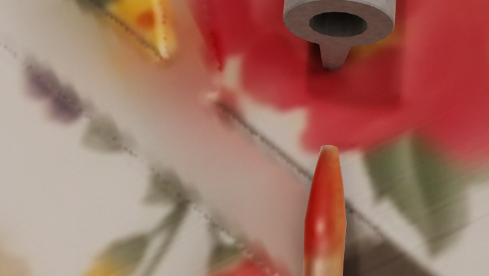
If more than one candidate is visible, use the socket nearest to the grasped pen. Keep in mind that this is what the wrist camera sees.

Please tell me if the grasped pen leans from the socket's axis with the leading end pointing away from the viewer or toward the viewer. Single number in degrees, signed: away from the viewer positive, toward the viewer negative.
2
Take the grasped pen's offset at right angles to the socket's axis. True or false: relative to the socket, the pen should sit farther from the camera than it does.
False
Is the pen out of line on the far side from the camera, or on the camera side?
On the far side from the camera, 2.7 mm.
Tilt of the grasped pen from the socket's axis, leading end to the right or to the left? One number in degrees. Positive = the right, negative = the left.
-1
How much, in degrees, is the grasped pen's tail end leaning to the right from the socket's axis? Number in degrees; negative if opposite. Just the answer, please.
1
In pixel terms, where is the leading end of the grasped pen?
x=329, y=147
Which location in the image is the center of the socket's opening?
x=338, y=25
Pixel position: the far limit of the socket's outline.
x=337, y=37
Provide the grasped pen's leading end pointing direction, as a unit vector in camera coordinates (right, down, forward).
[0.06, -0.97, 0.23]
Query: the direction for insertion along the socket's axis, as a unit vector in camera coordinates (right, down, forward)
[0.08, -0.98, 0.19]
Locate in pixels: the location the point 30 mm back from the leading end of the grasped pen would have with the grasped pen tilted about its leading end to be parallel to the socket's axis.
x=320, y=263
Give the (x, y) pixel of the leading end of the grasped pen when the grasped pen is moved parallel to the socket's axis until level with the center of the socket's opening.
x=338, y=29
